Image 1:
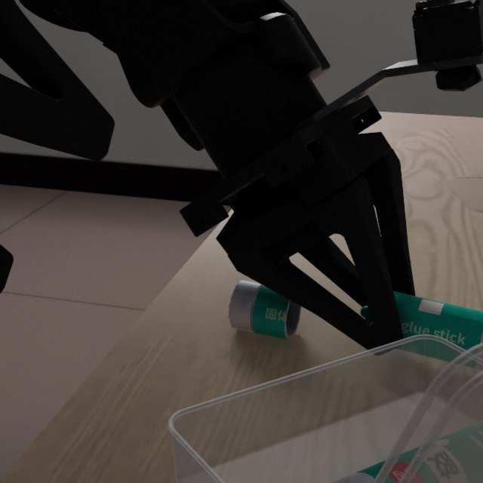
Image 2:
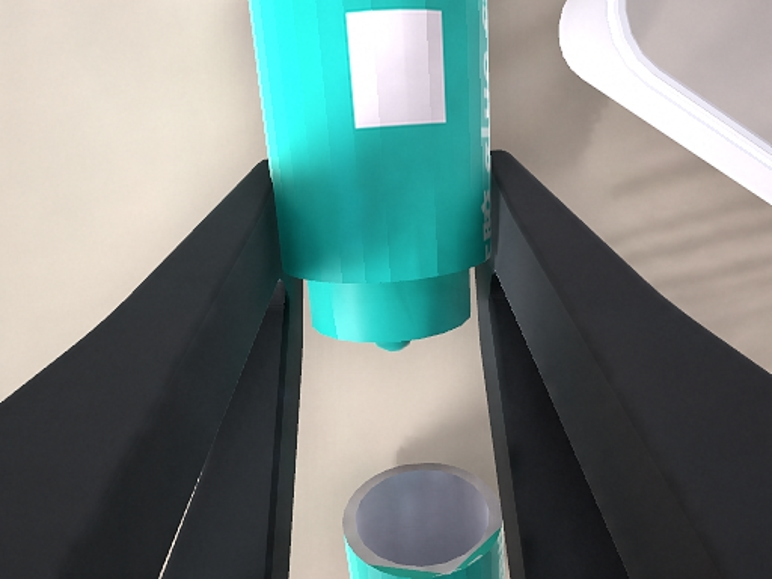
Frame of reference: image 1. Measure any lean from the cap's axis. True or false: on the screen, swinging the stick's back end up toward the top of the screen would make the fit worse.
False
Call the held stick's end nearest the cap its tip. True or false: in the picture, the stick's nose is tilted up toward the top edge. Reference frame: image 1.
True
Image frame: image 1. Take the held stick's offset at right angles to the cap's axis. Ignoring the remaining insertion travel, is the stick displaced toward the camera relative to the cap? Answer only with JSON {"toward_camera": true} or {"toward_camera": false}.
{"toward_camera": true}
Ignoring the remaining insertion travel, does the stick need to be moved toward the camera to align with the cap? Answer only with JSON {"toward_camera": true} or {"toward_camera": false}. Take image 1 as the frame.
{"toward_camera": false}
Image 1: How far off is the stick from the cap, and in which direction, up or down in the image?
7.3 mm up
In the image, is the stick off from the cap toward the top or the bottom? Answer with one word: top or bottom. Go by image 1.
top
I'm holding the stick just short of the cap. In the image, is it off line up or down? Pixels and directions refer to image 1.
up
